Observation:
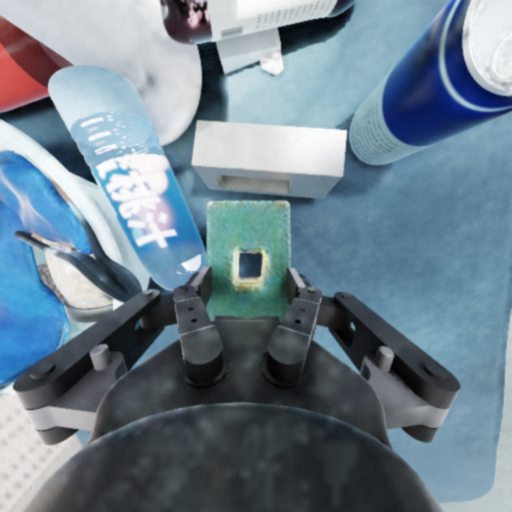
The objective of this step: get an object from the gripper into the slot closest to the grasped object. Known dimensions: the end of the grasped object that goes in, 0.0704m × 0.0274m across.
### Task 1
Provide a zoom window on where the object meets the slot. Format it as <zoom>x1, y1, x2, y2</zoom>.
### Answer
<zoom>100, 100, 370, 370</zoom>
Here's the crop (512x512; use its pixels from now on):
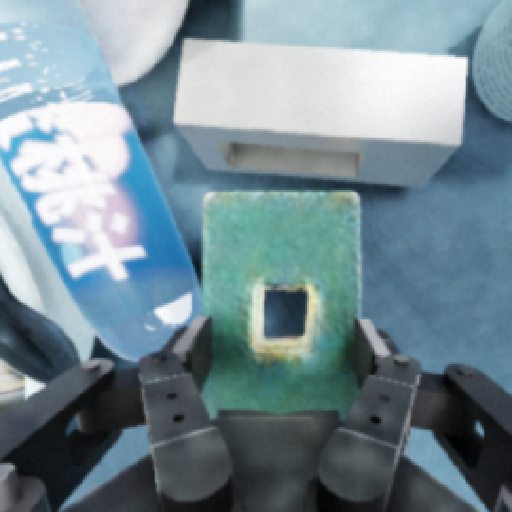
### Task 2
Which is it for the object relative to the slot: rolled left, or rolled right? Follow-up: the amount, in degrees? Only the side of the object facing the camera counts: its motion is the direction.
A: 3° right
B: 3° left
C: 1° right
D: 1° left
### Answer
A
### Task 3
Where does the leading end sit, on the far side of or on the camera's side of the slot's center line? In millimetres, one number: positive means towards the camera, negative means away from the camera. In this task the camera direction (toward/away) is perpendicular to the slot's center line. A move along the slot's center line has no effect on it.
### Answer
10
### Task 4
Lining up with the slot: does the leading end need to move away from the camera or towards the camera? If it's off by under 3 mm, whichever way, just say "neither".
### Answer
Away
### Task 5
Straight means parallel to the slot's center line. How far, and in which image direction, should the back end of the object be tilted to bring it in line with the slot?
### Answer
6° to the left
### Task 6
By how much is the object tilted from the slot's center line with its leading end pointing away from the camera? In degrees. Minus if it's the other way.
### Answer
-4
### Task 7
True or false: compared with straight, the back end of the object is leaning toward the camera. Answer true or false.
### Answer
false
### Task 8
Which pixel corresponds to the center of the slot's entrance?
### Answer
x=290, y=160
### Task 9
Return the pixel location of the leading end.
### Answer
x=283, y=197
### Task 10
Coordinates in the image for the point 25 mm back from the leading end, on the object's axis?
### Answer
x=283, y=250
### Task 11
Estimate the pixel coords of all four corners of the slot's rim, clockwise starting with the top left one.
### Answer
x=214, y=141, x=365, y=153, x=357, y=177, x=228, y=166
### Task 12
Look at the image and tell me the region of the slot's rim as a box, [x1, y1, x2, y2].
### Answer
[214, 141, 365, 177]
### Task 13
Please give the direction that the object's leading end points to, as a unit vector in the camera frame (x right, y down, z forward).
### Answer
[0.00, -1.00, -0.04]
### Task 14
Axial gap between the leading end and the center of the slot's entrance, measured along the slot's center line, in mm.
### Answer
23 mm
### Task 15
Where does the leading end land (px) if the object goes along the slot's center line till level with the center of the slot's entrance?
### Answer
x=288, y=150
